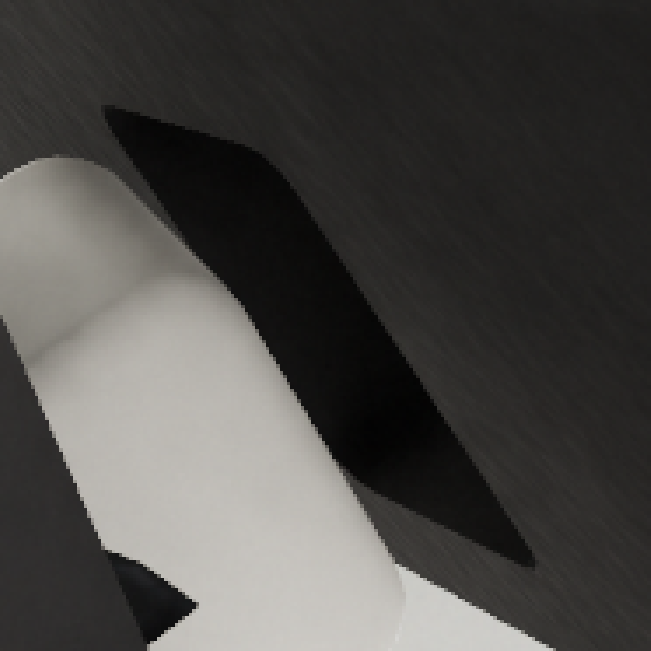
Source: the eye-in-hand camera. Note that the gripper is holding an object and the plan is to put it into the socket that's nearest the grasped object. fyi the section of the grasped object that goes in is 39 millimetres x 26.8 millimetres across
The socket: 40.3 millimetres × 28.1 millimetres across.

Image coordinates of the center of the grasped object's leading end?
(259, 372)
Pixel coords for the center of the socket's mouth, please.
(314, 333)
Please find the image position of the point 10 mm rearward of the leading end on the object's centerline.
(148, 452)
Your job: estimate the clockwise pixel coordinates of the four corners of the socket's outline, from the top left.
(90, 99), (270, 152), (551, 580), (349, 478)
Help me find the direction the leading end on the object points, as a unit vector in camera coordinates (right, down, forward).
[0.81, -0.57, 0.12]
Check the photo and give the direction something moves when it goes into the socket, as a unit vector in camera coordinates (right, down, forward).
[0.73, -0.63, 0.27]
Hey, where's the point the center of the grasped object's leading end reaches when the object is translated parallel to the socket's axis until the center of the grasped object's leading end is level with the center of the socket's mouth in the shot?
(310, 326)
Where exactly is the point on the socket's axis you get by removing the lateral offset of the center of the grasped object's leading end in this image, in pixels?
(263, 380)
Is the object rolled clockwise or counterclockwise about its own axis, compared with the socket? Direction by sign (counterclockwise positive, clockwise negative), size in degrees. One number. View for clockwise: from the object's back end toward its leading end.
-8
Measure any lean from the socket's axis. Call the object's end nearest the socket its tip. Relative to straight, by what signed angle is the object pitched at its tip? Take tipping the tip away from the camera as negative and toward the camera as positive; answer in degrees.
+8°
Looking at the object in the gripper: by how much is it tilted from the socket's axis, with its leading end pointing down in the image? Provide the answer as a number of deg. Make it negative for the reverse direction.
7
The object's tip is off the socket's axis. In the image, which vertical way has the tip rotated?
Down
